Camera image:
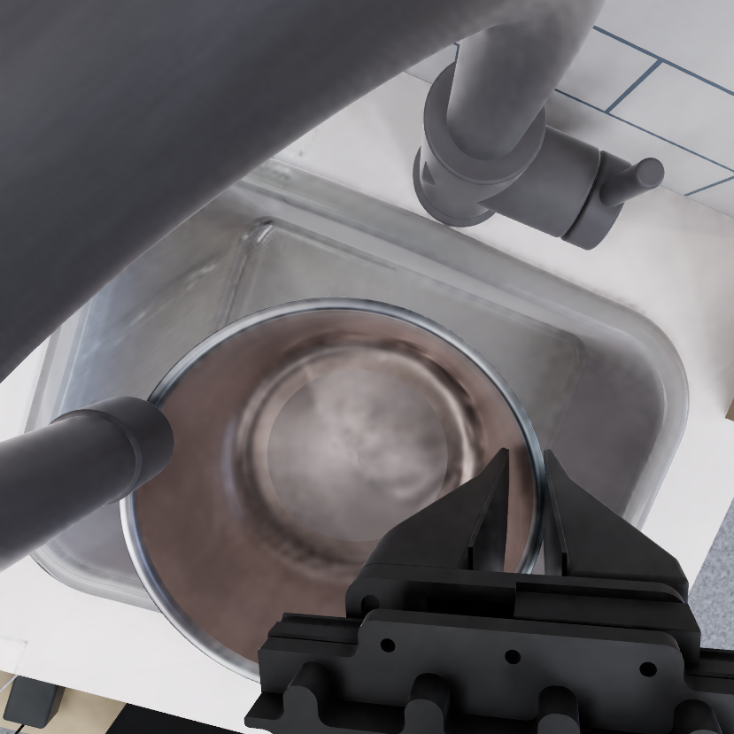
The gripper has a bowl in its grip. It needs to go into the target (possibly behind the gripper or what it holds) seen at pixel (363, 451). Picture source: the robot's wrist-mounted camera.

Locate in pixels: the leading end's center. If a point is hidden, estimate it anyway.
[359, 457]
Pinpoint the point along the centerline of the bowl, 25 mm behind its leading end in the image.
[350, 479]
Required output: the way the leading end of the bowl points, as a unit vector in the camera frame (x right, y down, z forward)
[-0.07, -0.16, 0.98]
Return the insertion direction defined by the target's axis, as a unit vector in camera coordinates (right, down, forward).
[-0.08, -0.15, 0.98]
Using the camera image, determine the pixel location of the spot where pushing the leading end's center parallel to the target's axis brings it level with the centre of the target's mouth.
[361, 451]
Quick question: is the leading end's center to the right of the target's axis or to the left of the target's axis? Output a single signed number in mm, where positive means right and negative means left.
-1.0
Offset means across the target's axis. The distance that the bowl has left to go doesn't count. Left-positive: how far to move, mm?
-1.0 mm
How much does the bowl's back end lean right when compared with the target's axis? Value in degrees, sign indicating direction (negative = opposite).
-1
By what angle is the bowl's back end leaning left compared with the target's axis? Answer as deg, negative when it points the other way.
1
